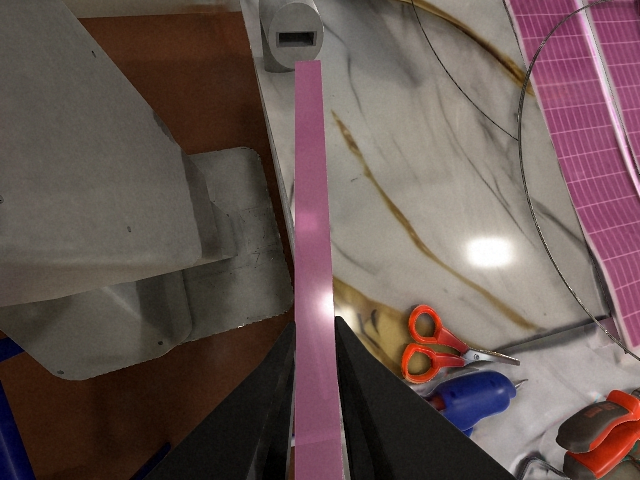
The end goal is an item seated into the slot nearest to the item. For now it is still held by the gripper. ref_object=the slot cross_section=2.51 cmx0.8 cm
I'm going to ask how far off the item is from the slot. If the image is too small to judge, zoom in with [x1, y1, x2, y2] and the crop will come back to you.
[240, 0, 380, 140]
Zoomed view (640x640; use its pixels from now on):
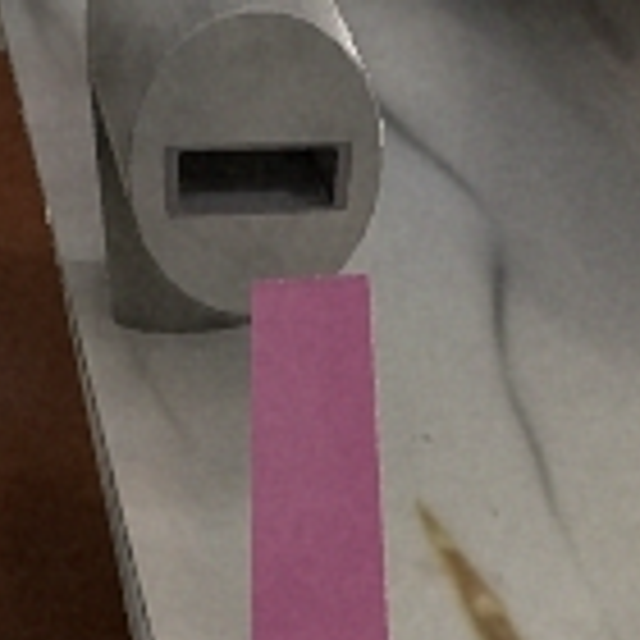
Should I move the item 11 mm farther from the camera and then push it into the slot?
Not yet. That move goes the wrong way. Swing the item's back end 12 degrees right and 5 degrees farther from the camera, pivoting on its leading end. Roll it 8 degrees clockwise, as seen from its back end. Shift the item 11 mm closer to the camera. Then push it straight in.
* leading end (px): (310, 282)
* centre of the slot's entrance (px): (258, 179)
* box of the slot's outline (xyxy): [177, 147, 338, 212]
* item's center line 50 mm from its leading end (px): (316, 513)
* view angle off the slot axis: 31 degrees
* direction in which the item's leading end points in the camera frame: [-0.04, -0.94, 0.34]
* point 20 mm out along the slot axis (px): (289, 264)
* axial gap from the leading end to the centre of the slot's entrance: 10 mm
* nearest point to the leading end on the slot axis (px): (274, 222)
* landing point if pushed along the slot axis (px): (295, 241)
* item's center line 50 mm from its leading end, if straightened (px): (395, 509)
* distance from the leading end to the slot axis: 11 mm
